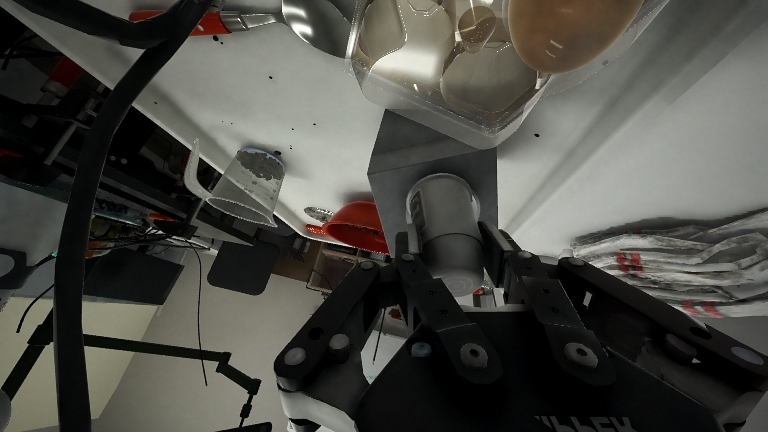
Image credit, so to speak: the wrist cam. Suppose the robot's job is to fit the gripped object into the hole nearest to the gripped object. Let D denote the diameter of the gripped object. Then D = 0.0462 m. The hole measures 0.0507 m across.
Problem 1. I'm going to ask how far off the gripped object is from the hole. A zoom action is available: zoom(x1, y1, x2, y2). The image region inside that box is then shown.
zoom(270, 100, 520, 350)
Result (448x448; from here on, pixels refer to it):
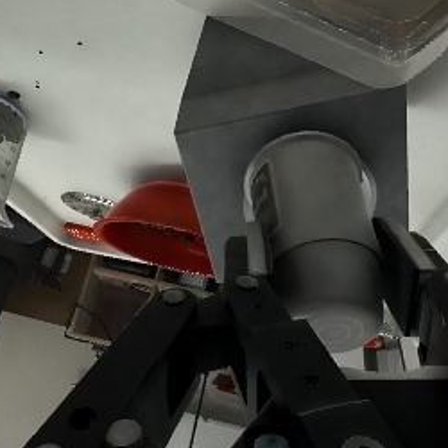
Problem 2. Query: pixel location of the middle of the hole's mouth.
(309, 203)
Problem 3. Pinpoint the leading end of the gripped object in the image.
(301, 178)
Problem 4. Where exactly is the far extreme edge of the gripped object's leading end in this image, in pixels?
(313, 218)
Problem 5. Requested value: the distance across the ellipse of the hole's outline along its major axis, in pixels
123
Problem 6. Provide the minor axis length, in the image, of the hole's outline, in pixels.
101
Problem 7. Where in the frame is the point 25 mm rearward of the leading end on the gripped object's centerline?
(311, 222)
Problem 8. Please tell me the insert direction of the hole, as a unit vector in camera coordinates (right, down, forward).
[0.04, -0.52, 0.85]
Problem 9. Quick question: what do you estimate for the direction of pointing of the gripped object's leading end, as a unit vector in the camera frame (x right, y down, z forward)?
[0.01, -0.67, 0.74]
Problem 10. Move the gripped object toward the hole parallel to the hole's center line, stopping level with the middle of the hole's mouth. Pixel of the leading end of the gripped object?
(300, 173)
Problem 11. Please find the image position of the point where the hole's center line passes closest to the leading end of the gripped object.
(310, 210)
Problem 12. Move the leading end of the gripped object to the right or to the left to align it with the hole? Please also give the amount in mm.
0.2 mm right
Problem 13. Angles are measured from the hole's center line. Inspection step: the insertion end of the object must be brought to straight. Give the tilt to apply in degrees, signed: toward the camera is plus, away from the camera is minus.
-10.4°
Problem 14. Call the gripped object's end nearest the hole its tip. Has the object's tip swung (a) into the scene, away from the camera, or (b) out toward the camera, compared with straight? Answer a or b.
b
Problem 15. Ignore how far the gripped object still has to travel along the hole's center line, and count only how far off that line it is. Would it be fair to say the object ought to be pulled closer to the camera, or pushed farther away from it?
pushed
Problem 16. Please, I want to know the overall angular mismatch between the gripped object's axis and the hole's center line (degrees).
10.6
